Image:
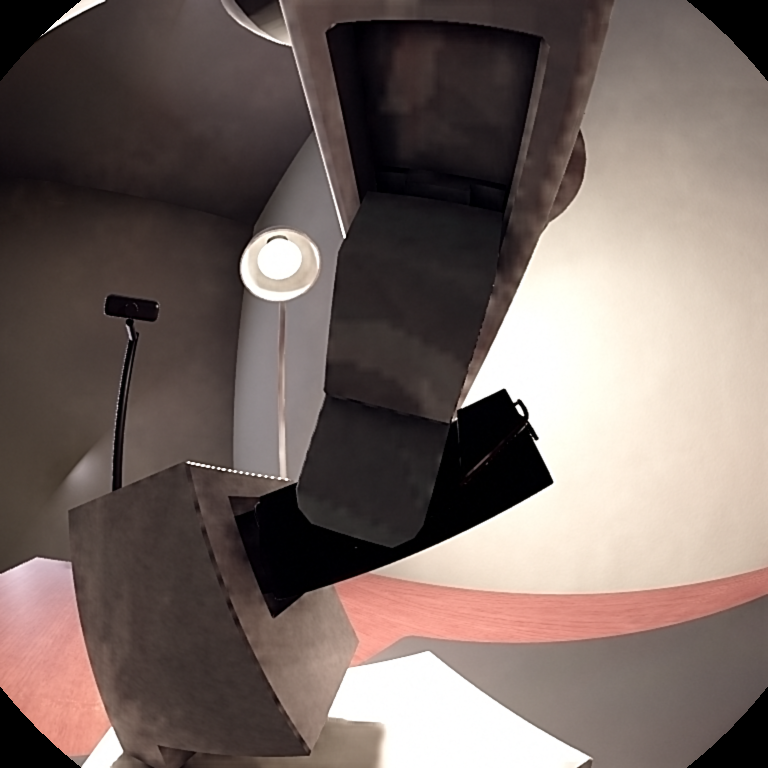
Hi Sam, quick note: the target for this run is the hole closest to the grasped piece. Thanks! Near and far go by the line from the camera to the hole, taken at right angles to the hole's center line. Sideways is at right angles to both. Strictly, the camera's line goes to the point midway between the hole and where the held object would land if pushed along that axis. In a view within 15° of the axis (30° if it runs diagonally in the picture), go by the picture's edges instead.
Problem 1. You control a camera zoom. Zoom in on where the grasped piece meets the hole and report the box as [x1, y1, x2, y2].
[20, 298, 490, 768]
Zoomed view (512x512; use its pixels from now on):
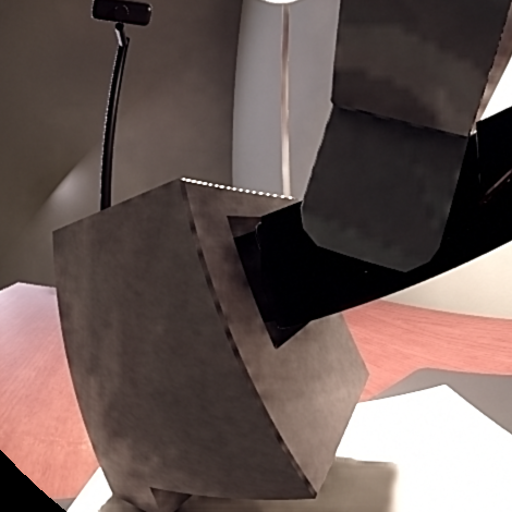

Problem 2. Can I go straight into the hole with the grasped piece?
Not yet. Roll the grasped piece 2° counterclockwise, as seen from its tail end. Then guide it straight in.

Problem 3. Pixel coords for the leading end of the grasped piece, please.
(289, 271)

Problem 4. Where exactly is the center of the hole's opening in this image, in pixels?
(285, 271)

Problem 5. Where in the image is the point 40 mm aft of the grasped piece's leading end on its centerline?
(470, 198)

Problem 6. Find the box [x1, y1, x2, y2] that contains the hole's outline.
[226, 215, 328, 350]

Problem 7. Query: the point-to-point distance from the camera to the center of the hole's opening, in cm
8.0 cm

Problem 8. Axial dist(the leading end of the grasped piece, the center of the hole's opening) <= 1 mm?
yes

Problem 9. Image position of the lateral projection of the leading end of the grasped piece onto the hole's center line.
(288, 270)

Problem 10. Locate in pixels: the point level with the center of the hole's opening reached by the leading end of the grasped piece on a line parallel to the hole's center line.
(287, 272)

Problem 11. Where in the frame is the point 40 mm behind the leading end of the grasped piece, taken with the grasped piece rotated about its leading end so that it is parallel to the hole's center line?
(472, 202)
